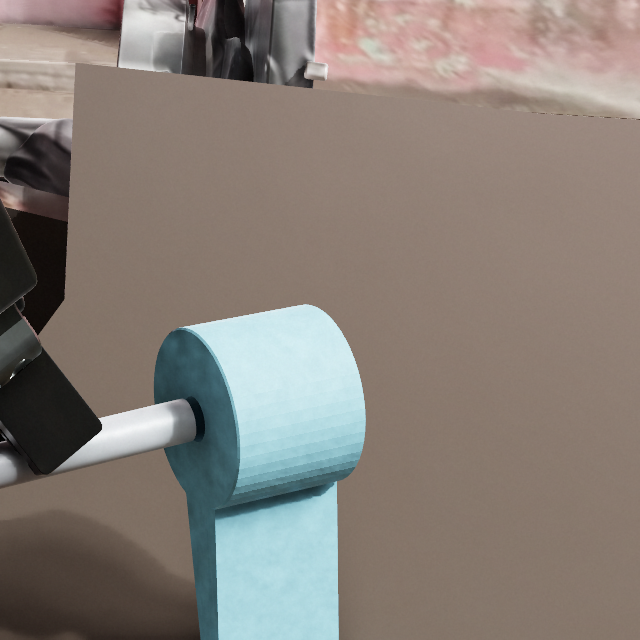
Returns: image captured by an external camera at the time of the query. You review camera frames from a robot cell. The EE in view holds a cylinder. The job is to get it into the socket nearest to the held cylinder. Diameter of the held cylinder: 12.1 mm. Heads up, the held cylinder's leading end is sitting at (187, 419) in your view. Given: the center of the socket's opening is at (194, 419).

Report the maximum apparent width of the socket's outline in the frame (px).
46
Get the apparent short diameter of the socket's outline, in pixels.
20
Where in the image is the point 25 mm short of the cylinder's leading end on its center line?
(104, 440)
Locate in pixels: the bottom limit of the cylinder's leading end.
(192, 441)
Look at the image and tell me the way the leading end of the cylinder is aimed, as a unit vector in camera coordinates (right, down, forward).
[0.89, -0.20, 0.42]
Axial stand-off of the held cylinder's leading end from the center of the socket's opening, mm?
2.1 mm
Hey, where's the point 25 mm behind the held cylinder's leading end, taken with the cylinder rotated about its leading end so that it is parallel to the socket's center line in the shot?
(105, 436)
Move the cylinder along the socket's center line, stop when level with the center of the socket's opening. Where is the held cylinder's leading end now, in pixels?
(194, 418)
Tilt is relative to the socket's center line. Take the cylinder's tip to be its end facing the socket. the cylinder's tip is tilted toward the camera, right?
yes
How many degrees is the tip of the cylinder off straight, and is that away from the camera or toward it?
4°, toward the camera
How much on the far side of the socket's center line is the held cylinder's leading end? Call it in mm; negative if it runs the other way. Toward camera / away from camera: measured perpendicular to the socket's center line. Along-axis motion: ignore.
-0.4
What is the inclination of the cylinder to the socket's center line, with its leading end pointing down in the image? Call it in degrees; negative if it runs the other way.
-2
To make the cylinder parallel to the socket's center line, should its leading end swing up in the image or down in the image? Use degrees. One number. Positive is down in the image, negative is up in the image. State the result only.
+2
